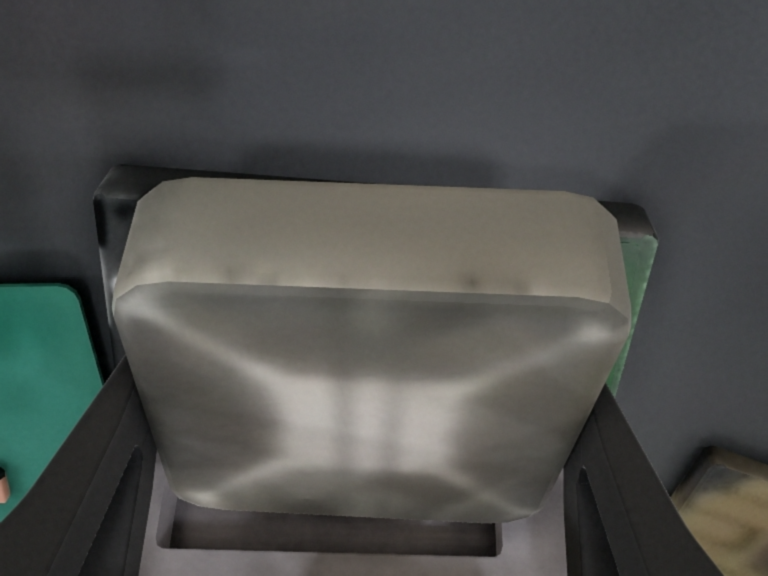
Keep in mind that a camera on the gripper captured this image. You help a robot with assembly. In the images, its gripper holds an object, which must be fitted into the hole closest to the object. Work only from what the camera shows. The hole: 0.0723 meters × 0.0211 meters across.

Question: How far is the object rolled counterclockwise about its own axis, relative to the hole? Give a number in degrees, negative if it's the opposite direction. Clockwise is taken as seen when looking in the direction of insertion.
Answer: -0.4

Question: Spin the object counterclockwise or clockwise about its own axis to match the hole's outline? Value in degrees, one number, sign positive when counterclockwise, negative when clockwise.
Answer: 0.4

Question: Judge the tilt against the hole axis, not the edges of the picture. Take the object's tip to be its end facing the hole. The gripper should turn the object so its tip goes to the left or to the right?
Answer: So the tip goes to the right.

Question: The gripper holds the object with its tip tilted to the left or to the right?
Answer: The tip is tilted to the left.

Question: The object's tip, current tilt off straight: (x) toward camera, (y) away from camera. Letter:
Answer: x

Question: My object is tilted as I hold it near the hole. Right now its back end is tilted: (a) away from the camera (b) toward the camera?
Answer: a
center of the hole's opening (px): (330, 502)
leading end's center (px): (357, 474)
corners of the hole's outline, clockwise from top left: (170, 452), (498, 459), (503, 557), (153, 548)
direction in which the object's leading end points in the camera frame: [-0.05, 0.59, 0.80]
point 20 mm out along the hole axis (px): (324, 469)
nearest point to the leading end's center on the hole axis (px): (326, 480)
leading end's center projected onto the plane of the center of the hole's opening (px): (360, 496)
